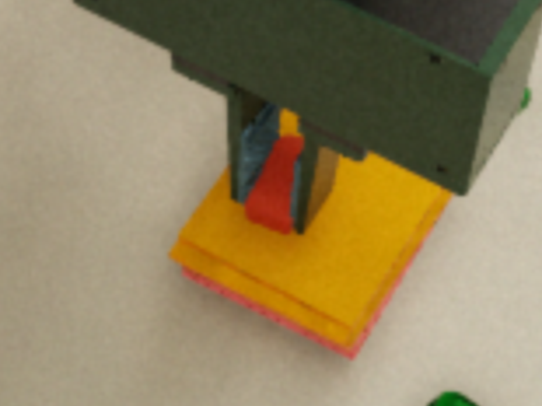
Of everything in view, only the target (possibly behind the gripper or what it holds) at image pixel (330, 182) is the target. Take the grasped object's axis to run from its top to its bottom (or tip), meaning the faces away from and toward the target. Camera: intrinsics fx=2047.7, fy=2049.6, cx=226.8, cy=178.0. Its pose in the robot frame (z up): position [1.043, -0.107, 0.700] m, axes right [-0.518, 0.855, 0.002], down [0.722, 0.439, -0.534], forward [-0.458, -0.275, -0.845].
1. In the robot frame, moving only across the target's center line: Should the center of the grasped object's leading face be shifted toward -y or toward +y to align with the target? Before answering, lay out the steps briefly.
Move to the right ≈ 16.9 mm, along [-0.45, 0.89, 0.00]
Move away from the viewer ≈ 7.4 mm, along [-0.89, -0.45, 0.00]
y: 16.9 × 0.89 + 7.4 × -0.45 = 11.7 mm
So: +y
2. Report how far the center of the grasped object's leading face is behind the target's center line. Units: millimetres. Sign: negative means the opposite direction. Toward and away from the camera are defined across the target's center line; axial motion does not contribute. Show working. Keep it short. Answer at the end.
Bottom at (285, 191), target at (330, 182)
Gap along the axis ≈ 3.6 mm
Pushed straight on, it lands at (285, 196)
Its miss has a component of 16.4 px toward the viewer
Scale that way ≈ 2.2 px/mm
Offset = 16.4 / 2.2 = 7.5 mm
So: -7.5
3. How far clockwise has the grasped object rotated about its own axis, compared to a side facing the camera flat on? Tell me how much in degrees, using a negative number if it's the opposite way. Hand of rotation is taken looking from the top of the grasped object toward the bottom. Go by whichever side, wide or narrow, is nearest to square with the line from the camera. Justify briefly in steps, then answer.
Across its bottom, its midline runs from (262, 182) to (308, 200)
Square to the camera, that would run from (260, 191) to (311, 190)
So it's rolled about 26° clockwise
So: 26
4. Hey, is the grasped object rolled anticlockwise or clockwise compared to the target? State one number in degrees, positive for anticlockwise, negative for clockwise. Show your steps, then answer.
Across its bottom, its midline runs from (262, 182) to (308, 200)
Matched to the target, that would run from (264, 180) to (307, 202)
So it's rolled about 6° anticlockwise
So: 6
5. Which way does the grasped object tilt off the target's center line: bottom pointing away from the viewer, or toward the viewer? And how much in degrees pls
Away, 4 degrees
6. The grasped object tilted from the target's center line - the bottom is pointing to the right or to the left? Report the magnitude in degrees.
Right, 2 degrees
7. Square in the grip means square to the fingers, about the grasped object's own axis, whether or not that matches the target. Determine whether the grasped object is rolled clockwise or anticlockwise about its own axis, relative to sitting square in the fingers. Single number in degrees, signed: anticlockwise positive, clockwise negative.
5
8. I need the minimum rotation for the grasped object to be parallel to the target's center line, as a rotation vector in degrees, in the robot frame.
[0, -4, 0]
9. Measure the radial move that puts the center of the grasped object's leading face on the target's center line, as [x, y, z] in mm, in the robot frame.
[-14.2, 11.7, 0.0]
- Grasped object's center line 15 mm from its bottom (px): (285, 172)
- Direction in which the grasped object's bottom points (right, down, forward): [0.04, 0.48, 0.88]
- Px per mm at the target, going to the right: 2.6
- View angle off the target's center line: 32 degrees
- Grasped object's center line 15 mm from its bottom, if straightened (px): (286, 170)
